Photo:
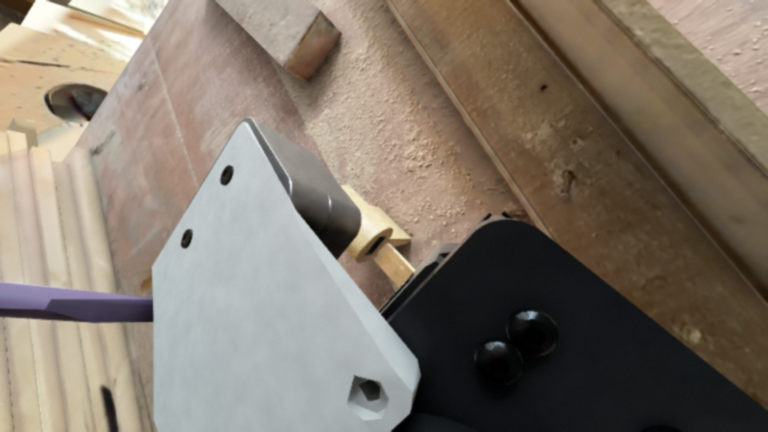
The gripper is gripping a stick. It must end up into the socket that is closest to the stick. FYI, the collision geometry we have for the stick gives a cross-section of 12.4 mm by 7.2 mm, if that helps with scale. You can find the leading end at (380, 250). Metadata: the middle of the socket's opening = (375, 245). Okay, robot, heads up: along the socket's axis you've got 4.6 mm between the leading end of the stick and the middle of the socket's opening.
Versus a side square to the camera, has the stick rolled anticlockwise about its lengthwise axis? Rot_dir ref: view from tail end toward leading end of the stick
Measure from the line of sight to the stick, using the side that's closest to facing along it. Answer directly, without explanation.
Yes
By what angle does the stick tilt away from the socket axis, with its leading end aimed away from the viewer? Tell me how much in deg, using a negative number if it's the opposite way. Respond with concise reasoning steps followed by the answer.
If it were straight, the stick would be seen about 75° from end-on
It's seen about 75° from end-on
Its tail end leans 75 - 75 = 0°
Final answer: 0
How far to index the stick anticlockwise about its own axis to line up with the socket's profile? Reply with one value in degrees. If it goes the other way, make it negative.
8
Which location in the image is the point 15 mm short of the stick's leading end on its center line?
(399, 269)
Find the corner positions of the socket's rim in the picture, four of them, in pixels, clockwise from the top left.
(379, 236), (386, 236), (371, 254), (364, 255)
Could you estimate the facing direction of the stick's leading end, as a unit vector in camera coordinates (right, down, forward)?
[-0.67, -0.66, 0.34]
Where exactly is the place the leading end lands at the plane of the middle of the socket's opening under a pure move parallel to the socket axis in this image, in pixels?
(375, 244)
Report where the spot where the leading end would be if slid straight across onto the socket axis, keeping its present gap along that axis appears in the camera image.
(380, 251)
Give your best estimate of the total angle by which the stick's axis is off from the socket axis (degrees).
0°
